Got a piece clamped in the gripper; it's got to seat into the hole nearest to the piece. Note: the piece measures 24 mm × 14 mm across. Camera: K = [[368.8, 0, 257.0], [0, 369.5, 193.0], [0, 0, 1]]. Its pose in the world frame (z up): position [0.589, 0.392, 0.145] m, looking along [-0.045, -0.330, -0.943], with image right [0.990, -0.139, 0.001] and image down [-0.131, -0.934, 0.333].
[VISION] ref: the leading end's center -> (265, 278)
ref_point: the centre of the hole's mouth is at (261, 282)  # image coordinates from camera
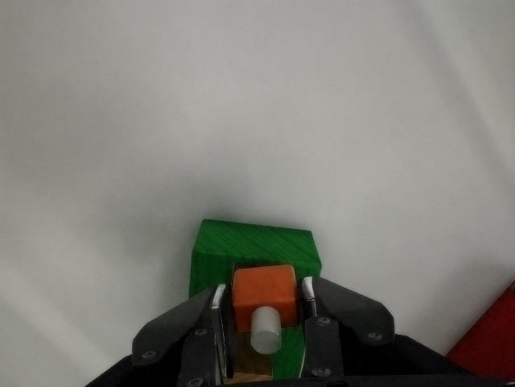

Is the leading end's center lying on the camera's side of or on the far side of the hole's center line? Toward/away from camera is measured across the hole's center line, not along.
Camera's side
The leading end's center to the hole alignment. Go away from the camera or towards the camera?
Away
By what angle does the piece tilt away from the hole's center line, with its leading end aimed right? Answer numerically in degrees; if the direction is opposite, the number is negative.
1
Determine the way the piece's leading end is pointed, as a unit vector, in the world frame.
[0.01, 0.01, -1.00]
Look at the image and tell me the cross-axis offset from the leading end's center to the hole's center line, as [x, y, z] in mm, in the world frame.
[-2.5, -7.0, 0.0]
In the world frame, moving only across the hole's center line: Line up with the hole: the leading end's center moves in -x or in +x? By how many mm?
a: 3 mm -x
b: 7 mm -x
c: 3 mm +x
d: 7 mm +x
a
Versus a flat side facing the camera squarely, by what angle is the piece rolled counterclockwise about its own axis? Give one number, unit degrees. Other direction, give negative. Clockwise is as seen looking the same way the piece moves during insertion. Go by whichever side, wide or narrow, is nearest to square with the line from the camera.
5
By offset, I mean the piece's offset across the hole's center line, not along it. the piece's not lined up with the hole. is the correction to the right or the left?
to the left
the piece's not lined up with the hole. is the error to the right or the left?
to the right
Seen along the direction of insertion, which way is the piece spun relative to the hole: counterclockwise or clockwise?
It's spun counterclockwise.
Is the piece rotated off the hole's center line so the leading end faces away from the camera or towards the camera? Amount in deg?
Towards, 1°
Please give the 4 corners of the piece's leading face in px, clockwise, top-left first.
(235, 267), (291, 262), (294, 289), (239, 294)
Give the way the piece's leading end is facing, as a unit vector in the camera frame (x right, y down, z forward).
[0.01, -0.35, 0.94]
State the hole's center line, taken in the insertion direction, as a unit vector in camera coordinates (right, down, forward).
[0.00, -0.33, 0.94]
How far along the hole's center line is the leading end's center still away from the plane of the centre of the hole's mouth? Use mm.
9 mm
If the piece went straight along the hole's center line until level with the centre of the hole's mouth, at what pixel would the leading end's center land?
(264, 267)
